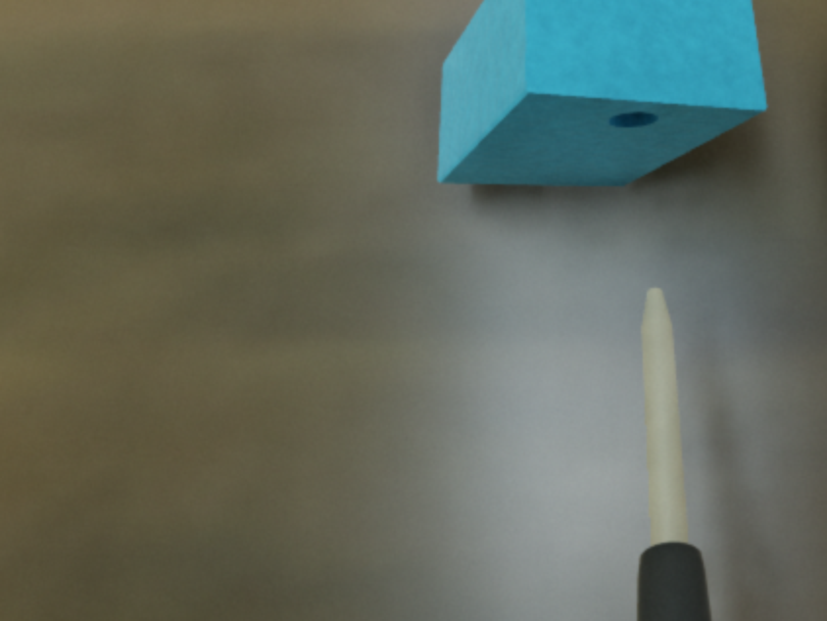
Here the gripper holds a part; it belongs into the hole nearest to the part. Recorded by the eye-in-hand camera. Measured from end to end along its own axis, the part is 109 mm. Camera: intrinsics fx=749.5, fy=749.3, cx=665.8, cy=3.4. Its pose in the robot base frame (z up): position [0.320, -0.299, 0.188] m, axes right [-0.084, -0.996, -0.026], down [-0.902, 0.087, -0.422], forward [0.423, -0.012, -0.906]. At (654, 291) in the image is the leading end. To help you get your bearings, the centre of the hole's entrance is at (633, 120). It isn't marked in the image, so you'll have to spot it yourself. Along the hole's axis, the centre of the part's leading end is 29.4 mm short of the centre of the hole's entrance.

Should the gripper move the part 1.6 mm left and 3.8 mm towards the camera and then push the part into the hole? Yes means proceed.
No. That move goes the wrong way. Tilt the part's back end 26 degrees away from the camera, pivoting on its leading end. Move the part 1.6 mm left and 3.8 mm away from the camera. Then guide it straight in.

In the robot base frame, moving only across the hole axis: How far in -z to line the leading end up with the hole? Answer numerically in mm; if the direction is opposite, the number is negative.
3.8

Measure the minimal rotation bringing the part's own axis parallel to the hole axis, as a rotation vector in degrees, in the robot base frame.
[0, -26, 0]

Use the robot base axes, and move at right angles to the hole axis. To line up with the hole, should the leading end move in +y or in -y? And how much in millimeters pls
+y, 1.8 mm

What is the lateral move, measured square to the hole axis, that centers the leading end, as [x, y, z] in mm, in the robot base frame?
[0.0, 1.8, -3.8]
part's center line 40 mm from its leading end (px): (673, 607)
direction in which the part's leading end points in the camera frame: [-0.07, -0.63, 0.77]
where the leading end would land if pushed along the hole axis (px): (641, 113)
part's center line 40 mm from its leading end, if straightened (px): (677, 604)
